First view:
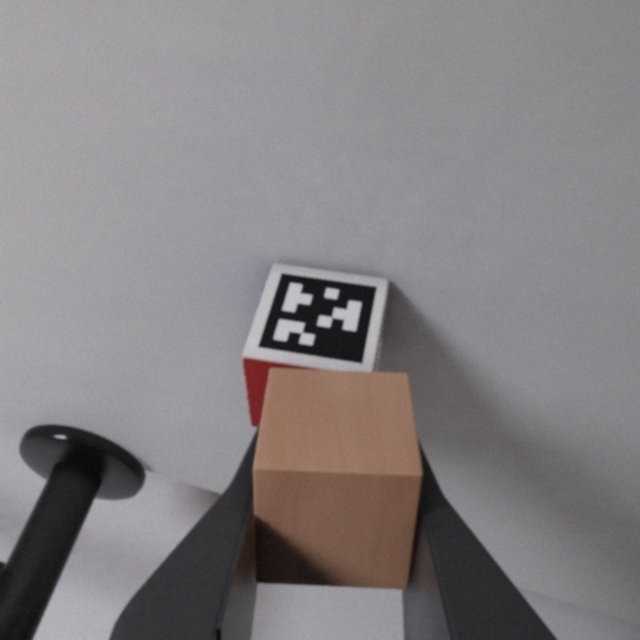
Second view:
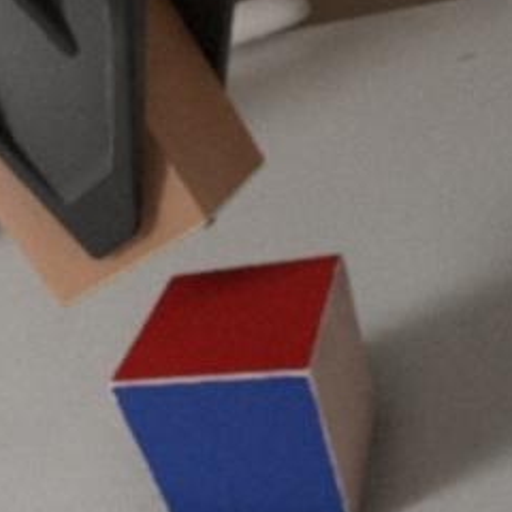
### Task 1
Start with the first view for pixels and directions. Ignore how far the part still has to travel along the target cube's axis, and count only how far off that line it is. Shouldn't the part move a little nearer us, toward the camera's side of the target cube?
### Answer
No

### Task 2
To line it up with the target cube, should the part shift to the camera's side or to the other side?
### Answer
the other side

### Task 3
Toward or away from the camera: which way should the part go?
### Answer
Away from the camera

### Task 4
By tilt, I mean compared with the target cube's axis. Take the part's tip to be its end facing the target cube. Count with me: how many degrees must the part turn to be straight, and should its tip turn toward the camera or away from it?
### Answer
21 degrees, toward the camera.

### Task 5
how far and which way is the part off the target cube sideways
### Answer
10 mm right

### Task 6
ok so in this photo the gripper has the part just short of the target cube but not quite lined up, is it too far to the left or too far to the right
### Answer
too far to the right

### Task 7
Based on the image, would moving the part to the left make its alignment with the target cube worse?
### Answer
No

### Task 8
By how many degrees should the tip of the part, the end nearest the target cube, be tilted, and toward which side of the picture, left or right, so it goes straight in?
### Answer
6° to the right
